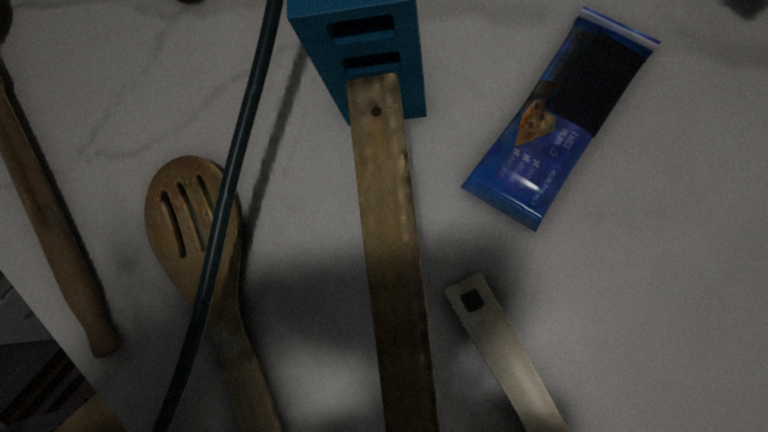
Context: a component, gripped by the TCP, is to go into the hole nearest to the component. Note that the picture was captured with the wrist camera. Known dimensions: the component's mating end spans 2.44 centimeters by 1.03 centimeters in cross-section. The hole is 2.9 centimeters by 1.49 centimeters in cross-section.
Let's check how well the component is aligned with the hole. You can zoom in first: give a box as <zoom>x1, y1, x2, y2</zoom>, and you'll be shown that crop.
<zoom>210, 10, 500, 300</zoom>
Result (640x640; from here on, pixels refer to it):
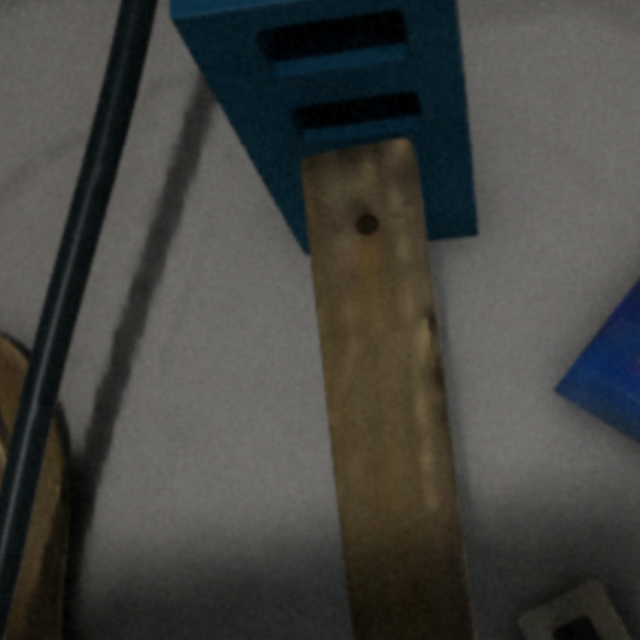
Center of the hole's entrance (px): (357, 118)
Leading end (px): (358, 155)
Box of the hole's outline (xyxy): [285, 90, 424, 144]
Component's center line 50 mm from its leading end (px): (383, 376)
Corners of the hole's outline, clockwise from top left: (285, 108), (417, 90), (424, 128), (302, 144)
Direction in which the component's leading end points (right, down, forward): [-0.11, -0.97, 0.22]
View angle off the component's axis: 58 degrees
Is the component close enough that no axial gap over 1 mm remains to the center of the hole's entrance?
No
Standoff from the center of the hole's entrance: 12.8 mm
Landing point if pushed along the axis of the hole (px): (355, 102)
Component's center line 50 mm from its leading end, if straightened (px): (369, 379)
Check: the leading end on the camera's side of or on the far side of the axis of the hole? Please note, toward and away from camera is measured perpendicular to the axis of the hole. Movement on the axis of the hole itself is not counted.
Camera's side
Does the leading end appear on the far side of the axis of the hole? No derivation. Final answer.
No
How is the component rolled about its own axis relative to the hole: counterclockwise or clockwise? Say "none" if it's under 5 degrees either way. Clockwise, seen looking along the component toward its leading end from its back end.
none
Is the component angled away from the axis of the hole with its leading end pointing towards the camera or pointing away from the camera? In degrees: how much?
Away, 1 degree
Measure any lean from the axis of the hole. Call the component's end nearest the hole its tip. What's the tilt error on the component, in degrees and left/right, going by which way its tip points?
3° left
